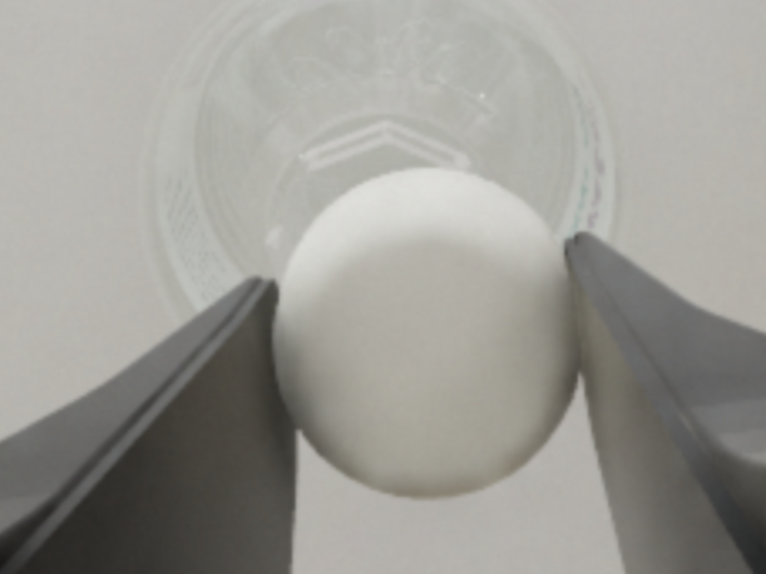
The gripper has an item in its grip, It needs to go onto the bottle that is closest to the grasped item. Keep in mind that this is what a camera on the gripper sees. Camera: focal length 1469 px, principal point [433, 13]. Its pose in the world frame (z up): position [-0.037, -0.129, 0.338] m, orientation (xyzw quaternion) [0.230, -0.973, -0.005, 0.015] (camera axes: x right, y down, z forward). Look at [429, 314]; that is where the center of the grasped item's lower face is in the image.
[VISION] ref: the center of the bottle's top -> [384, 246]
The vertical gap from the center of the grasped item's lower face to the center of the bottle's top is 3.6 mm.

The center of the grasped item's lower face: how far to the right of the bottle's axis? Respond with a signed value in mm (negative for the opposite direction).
4
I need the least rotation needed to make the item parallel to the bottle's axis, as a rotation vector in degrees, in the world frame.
[5, 0, 0]
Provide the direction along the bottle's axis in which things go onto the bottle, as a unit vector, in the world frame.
[0.00, 0.00, -1.00]
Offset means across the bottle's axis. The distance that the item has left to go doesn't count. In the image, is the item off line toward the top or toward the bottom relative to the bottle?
Toward the bottom
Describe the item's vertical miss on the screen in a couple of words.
Too far down
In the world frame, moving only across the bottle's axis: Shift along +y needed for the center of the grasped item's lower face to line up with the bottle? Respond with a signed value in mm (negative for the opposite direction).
-3
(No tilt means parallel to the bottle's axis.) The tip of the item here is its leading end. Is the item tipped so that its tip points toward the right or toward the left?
Its tip points toward the right.
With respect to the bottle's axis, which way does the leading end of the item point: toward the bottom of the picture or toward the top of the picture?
Up
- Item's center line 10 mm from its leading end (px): [426, 348]
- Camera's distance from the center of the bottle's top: 14.6 cm
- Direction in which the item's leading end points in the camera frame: [0.02, -0.10, 0.99]
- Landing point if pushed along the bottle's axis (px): [428, 305]
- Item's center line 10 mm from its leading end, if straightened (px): [431, 339]
